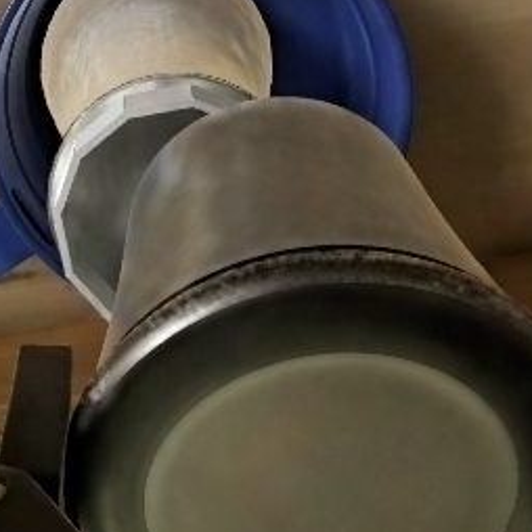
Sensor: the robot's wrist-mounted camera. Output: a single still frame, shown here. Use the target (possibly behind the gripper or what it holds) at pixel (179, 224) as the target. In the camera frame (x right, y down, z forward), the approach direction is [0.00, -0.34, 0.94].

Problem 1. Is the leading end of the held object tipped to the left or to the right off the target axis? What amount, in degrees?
3° right

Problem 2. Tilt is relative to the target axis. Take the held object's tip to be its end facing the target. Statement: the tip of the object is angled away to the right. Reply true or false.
true

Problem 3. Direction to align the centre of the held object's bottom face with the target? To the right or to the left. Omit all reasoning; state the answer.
left

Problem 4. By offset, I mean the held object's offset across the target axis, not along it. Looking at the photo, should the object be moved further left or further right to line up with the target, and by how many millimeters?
Further left, 15.0 mm

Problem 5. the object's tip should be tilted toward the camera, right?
no

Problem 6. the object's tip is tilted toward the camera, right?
yes

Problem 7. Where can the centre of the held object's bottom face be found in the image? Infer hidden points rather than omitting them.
(273, 229)

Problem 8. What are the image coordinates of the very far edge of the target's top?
(211, 337)

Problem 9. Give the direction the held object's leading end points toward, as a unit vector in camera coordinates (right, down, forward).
[0.00, -0.54, 0.84]

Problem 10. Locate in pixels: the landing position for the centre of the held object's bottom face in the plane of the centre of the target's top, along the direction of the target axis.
(266, 212)

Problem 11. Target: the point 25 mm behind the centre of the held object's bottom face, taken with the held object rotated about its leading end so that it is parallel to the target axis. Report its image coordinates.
(294, 284)
